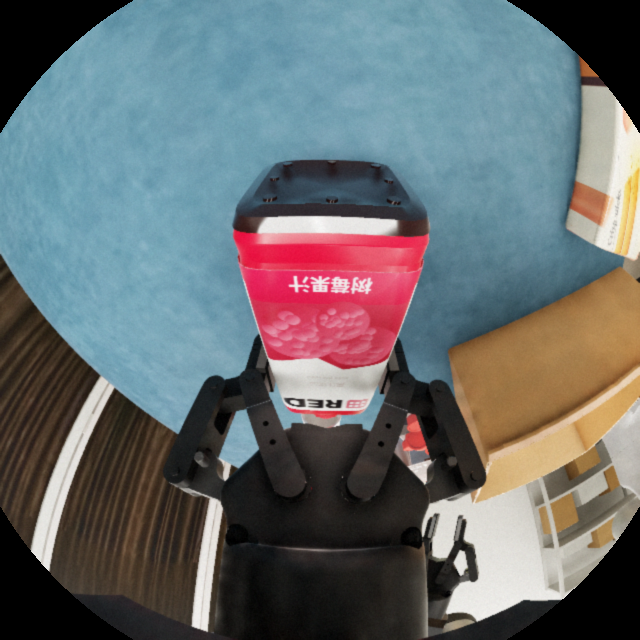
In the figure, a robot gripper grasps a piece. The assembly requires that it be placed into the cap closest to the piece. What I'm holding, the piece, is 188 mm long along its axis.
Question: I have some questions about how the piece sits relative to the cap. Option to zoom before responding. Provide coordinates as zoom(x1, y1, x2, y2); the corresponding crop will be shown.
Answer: zoom(240, 270, 460, 490)
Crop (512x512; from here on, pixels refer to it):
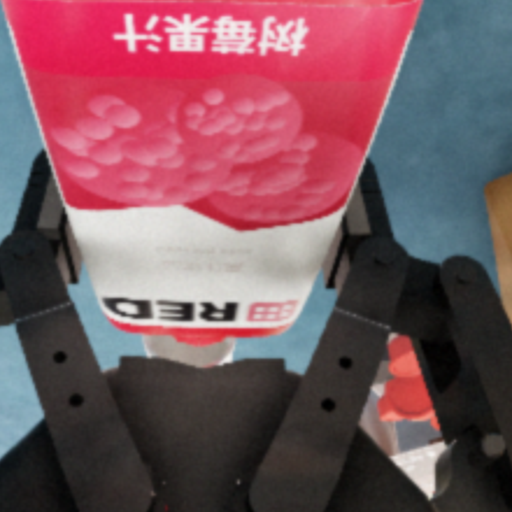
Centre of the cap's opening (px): (189, 331)
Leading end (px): (199, 305)
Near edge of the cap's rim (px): (188, 368)
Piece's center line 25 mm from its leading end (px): (200, 279)
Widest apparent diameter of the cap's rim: 85 px
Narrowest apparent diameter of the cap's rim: 71 px
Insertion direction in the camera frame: [0.00, 0.77, 0.63]
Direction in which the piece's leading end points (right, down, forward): [0.01, 0.64, 0.77]
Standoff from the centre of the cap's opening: 20.0 mm
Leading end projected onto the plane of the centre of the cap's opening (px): (199, 331)
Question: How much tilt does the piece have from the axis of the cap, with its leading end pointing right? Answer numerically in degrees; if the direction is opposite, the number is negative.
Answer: 0
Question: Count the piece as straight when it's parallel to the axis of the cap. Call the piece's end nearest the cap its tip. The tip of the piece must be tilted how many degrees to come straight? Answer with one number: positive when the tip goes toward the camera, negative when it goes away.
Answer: +11°
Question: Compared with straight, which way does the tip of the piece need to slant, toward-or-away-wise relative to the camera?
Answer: Toward the camera
